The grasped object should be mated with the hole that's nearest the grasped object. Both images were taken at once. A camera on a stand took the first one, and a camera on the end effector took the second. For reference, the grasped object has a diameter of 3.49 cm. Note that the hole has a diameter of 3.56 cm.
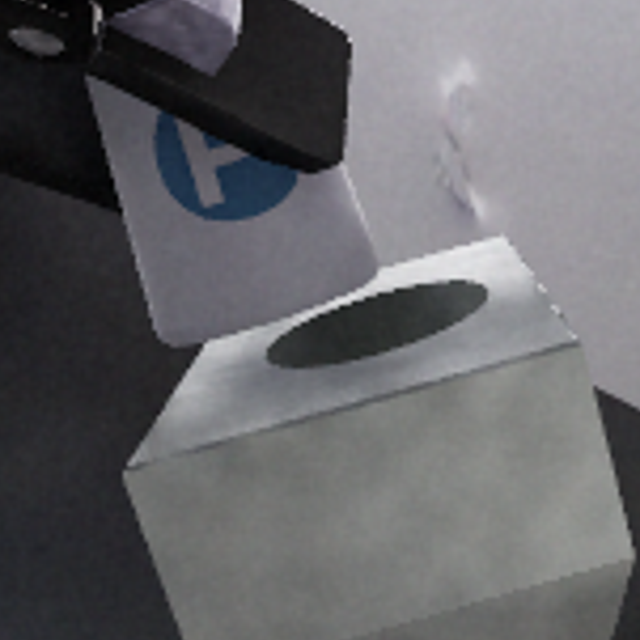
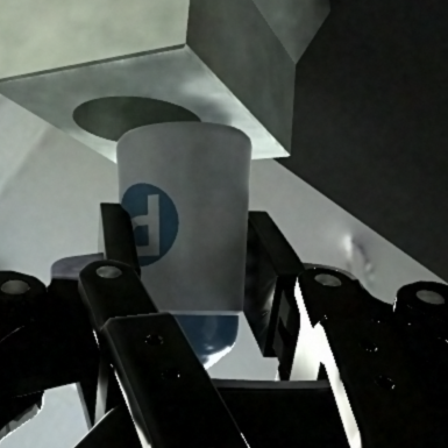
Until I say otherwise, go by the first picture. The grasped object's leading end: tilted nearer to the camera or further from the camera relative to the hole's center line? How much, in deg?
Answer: 7° nearer

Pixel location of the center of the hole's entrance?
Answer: (377, 320)

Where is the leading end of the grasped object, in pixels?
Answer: (276, 312)

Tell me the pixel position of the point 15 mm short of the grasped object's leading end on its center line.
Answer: (245, 218)

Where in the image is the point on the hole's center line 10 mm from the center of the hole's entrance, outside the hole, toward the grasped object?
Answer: (359, 259)

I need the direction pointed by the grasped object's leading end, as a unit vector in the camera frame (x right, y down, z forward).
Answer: [0.30, 0.95, 0.09]

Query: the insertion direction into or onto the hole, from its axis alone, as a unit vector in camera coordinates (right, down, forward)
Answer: [0.26, 0.94, 0.21]

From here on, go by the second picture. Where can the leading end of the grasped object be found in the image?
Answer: (183, 137)

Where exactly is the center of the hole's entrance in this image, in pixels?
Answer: (137, 123)

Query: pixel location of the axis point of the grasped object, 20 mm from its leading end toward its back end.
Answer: (183, 213)

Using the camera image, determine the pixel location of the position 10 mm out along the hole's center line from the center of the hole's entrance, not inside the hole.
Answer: (133, 157)

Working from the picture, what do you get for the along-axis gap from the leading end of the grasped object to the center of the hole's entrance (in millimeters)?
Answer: 5.5

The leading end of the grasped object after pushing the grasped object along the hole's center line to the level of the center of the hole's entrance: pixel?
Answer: (185, 117)

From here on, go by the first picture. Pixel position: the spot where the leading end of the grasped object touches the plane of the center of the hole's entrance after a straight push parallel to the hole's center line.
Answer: (287, 345)

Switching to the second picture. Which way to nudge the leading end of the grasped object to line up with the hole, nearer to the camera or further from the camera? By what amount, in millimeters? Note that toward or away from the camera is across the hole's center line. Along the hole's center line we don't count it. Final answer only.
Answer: 7.1 mm further

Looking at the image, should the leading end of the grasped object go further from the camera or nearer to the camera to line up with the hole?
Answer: further

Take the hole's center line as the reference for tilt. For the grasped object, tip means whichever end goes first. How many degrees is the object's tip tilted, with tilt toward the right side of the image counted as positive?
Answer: -5°
